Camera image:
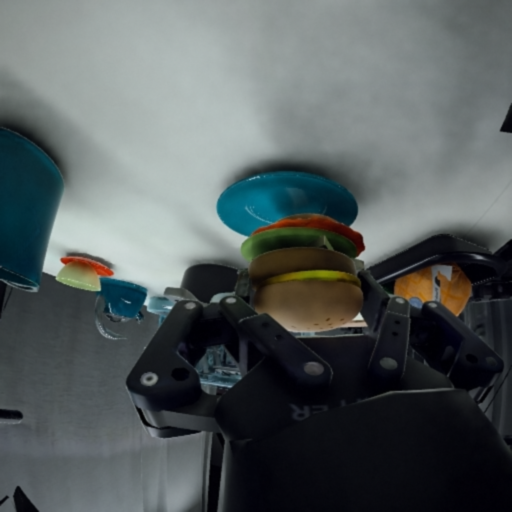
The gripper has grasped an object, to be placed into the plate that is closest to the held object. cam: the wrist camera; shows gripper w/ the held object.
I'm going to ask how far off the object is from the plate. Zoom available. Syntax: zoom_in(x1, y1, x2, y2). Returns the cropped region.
zoom_in(170, 100, 470, 400)
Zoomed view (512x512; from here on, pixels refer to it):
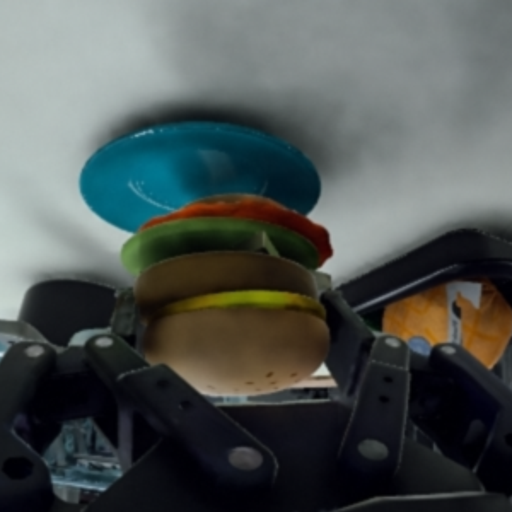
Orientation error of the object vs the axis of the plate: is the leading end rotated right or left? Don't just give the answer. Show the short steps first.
Leading end at [231, 223]
50 mm back along its center line: [234, 348]
If it were straight, that would be at [230, 349]
The difference has a component of 4.0 px right
At about 2.76 px/mm, that's 4.0 / 2.76 = 1.4 mm
Its back end leans asin(1.4 / 50) = 2° that way, so its leading end points left
Answer: left
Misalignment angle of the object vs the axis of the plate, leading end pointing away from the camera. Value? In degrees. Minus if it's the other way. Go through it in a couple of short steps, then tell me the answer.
If it were straight, the object would be seen about 65° from end-on
It's seen about 63° from end-on
Its back end leans 65 - 63 = 2° towards the camera, so its leading end points away from the camera
Answer: 2
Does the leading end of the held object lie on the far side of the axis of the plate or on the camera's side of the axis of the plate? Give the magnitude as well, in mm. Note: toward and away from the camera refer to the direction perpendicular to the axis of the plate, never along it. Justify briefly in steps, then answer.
Leading end at [231, 223], plate at [199, 199]
Gap along the axis ≈ 11.5 mm
Pushed straight in, it lands at [230, 198]
Its miss has a component of 1.6 px towards the camera
Scale that way ≈ 1.15 px/mm
Offset = 1.6 / 1.15 = 1.4 mm
Answer: camera's side, 1.4 mm
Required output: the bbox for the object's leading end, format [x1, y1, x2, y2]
[169, 190, 293, 248]
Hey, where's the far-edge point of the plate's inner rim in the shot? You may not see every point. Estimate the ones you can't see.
[202, 243]
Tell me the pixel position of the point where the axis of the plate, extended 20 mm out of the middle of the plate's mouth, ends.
[198, 244]
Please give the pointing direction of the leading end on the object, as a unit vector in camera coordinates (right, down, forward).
[0.04, -0.93, 0.37]
